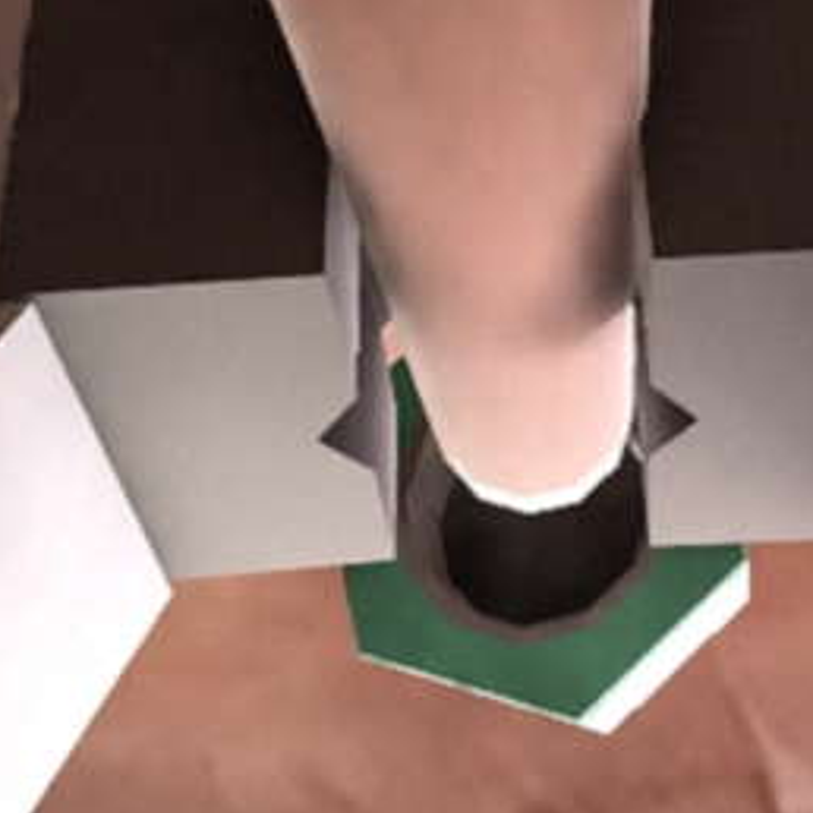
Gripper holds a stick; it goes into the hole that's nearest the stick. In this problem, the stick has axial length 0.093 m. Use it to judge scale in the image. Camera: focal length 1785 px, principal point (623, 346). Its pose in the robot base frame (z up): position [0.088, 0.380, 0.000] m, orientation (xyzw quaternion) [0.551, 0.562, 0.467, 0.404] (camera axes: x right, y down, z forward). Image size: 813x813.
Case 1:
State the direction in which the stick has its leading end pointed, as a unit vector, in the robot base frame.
[0.99, 0.05, -0.09]
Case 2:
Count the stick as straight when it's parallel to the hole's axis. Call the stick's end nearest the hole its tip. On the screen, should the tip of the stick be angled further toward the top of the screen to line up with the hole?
No
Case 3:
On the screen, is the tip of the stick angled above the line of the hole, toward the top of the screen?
Yes
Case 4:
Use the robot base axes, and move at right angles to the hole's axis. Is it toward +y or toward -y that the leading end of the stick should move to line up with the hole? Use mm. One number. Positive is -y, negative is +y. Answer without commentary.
3
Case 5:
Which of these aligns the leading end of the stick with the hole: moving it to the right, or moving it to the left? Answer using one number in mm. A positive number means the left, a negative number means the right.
2
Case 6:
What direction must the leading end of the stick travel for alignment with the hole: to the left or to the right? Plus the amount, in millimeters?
Left, 2 mm
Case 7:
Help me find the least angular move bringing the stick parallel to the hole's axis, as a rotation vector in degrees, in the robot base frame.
[1, -5, 5]
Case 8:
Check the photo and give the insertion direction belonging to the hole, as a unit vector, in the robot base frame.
[0.99, 0.13, 0.00]
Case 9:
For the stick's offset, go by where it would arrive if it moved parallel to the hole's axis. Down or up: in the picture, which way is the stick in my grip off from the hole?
up
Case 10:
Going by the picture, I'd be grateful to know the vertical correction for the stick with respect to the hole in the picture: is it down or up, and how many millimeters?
Down, 2 mm
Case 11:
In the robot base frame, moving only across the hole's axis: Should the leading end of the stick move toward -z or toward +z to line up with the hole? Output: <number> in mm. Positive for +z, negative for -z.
2
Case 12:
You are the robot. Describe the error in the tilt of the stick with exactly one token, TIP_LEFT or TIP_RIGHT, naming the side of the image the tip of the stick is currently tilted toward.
TIP_LEFT
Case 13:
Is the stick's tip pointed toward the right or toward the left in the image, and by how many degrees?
Toward the left, 5°
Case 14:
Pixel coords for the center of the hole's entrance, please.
(527, 496)
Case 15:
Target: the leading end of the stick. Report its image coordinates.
(534, 411)
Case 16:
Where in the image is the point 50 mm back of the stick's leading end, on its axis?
(485, 233)
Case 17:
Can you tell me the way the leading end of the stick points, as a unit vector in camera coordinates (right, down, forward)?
[-0.02, 0.15, 0.99]
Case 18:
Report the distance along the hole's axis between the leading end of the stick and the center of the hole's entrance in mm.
Unclear from nearly end-on: roughly 11 to 24 mm. A side view would settle it.
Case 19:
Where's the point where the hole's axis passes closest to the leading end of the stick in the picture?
(491, 449)
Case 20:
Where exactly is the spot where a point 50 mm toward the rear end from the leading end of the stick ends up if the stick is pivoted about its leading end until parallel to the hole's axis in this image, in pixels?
(357, 104)
